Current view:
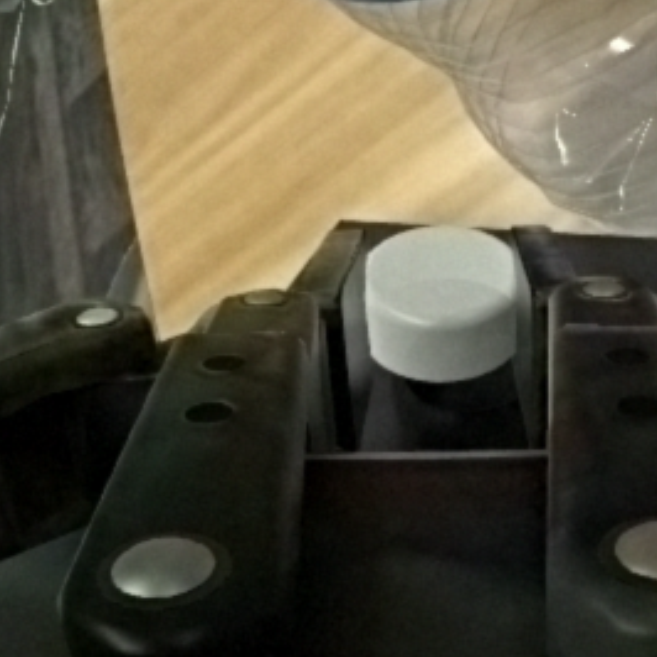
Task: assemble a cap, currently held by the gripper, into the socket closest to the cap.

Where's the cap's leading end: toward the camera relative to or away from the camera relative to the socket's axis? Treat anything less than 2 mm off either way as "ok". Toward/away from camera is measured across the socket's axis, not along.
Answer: Toward
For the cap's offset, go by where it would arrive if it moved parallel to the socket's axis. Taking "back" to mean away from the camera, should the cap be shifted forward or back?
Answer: back
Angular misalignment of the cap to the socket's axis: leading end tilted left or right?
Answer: Left
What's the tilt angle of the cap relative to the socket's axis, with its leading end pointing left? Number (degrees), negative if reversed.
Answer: 10
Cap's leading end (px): [443, 326]
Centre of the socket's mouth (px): [478, 356]
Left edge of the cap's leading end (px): [362, 336]
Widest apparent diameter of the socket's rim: 152 px
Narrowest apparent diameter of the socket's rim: 101 px
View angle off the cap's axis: 50°
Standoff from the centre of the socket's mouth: 14.5 mm
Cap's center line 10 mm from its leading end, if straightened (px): [429, 276]
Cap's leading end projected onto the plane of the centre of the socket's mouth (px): [460, 391]
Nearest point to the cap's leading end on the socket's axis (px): [462, 291]
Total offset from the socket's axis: 8.6 mm
